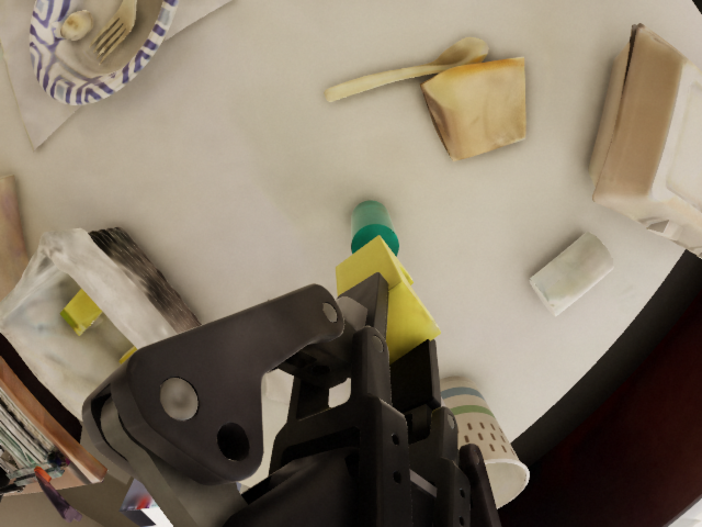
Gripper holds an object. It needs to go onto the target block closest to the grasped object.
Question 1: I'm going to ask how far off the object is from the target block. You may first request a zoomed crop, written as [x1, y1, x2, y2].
[290, 200, 490, 400]
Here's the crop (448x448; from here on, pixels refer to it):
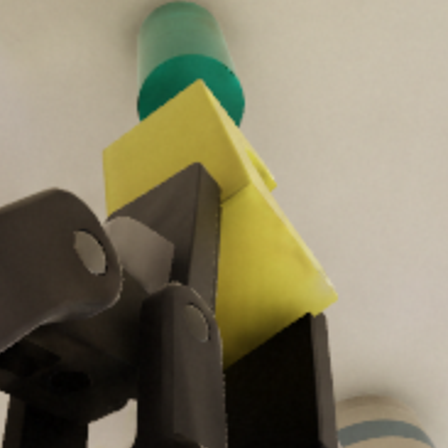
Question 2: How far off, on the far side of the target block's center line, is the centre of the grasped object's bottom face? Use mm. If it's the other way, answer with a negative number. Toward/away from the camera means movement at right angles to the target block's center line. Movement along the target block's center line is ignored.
+5.5
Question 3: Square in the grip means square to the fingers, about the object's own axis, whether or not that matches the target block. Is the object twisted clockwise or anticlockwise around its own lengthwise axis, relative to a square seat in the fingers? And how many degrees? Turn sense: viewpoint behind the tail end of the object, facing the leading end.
1° clockwise
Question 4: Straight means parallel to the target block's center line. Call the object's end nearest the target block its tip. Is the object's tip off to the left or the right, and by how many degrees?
The left, 5°
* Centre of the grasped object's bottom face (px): (186, 160)
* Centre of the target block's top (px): (191, 106)
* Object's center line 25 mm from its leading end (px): (201, 205)
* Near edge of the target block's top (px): (184, 54)
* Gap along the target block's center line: 21.1 mm
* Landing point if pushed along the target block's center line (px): (182, 127)
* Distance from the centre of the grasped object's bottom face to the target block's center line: 6.3 mm
